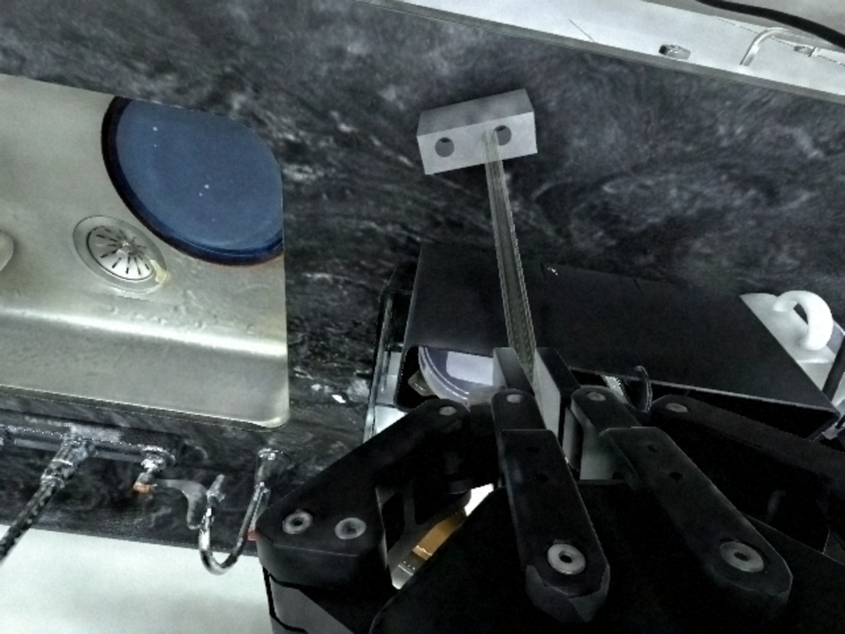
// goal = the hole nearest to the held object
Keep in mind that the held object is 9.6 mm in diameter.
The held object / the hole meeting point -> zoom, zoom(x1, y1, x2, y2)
zoom(420, 70, 560, 210)
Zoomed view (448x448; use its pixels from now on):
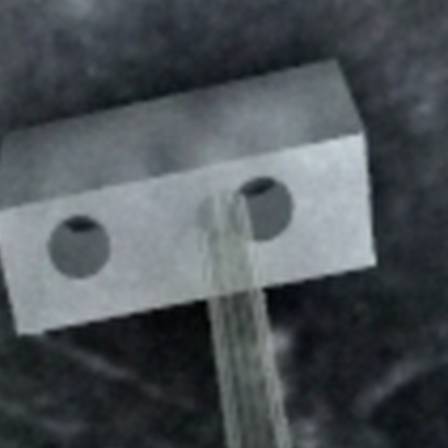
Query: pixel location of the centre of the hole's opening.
(261, 210)
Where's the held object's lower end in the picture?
(221, 211)
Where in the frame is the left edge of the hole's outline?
(229, 218)
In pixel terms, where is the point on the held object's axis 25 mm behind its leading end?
(232, 278)
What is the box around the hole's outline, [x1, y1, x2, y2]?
[228, 177, 293, 242]
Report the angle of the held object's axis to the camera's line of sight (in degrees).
27
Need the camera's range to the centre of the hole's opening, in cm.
30.7 cm
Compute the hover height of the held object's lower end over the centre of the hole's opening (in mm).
3.5
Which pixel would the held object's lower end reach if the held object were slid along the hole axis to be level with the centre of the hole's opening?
(220, 205)
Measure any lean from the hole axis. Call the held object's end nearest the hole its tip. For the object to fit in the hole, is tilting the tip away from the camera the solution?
Yes
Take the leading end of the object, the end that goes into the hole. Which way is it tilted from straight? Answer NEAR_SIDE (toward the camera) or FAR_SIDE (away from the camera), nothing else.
NEAR_SIDE
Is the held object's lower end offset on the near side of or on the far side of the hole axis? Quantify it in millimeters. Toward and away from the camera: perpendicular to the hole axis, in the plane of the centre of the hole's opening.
2.9 mm to the near side
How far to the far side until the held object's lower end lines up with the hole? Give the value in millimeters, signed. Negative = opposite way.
2.9
